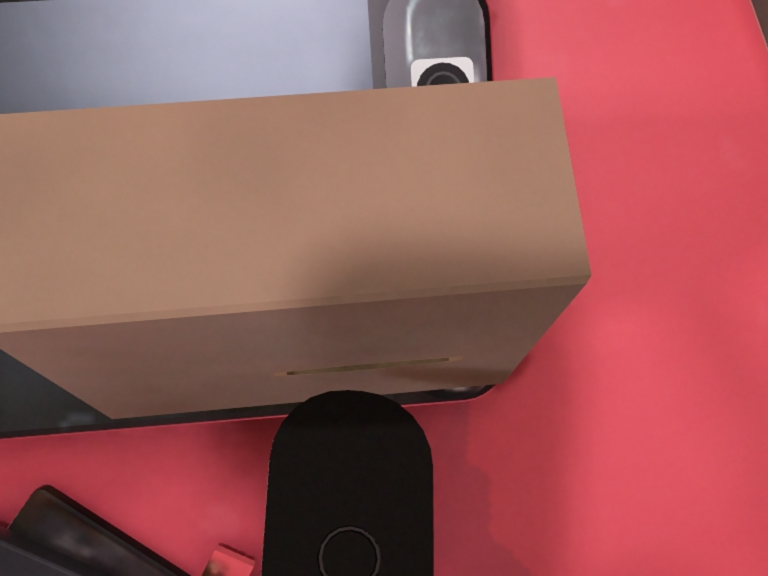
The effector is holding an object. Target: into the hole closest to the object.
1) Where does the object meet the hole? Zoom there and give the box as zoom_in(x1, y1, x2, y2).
zoom_in(150, 176, 550, 576)
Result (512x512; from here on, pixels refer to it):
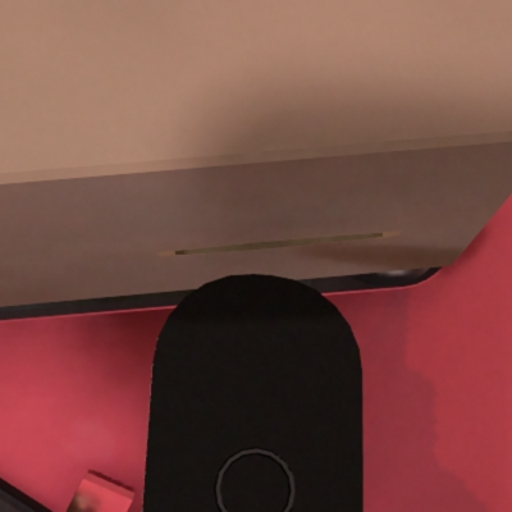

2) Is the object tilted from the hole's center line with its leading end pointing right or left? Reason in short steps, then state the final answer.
Leading end at (261, 276)
10 mm back along its center line: (257, 393)
If it were straight, that would be at (272, 394)
The difference has a component of 14.1 px left
At about 12.09 px/mm, that's 14.1 / 12.09 = 1.2 mm
Its tail end leans asin(1.2 / 10) = 7° that way, so its leading end points right
Answer: Right

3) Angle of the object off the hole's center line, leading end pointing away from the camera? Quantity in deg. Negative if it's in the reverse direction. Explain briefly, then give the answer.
If it were straight, the object would be seen about 79° from end-on
It's seen about 73° from end-on
Its tail end leans 79 - 73 = 6° closer to the camera, so its leading end points farther from the camera
Answer: 6

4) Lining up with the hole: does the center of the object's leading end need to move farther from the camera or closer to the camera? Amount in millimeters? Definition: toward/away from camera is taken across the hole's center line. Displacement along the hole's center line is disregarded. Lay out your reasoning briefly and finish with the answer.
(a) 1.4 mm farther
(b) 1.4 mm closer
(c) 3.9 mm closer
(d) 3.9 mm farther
Leading end at (261, 276), hole at (280, 244)
Gap along the axis ≈ 3.5 mm
Pushed straight in, it lands at (257, 236)
Its miss has a component of 9.7 px closer to the camera
Scale that way ≈ 2.48 px/mm
Offset = 9.7 / 2.48 = 3.9 mm
Answer: d
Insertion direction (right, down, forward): [-0.10, -0.95, 0.30]
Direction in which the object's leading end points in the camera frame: [0.02, -0.92, 0.40]
